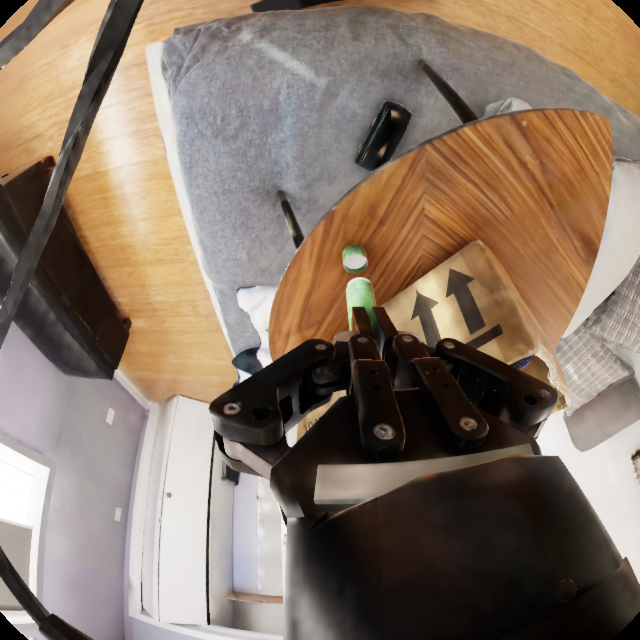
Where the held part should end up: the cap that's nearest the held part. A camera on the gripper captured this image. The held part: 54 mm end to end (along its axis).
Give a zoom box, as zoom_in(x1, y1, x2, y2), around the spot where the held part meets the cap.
zoom_in(310, 220, 410, 320)
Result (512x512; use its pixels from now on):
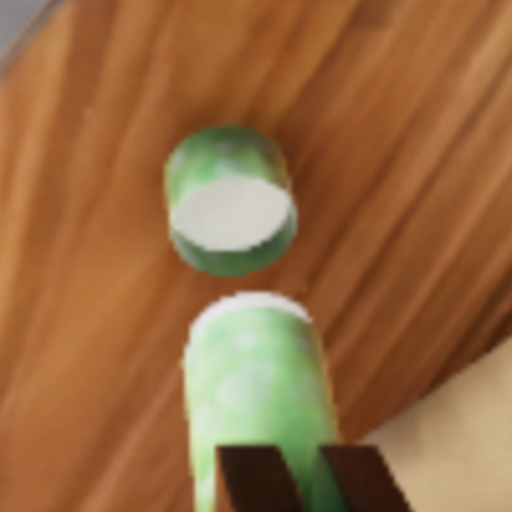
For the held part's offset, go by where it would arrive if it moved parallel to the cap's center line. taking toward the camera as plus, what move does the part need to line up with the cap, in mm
-2 mm
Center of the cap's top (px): x=231, y=207
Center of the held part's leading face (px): x=250, y=333
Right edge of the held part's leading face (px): x=311, y=323
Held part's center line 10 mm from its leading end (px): x=258, y=388
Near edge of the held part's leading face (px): x=241, y=288
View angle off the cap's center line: 39°
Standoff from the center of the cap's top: 29 mm
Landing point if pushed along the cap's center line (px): x=225, y=198
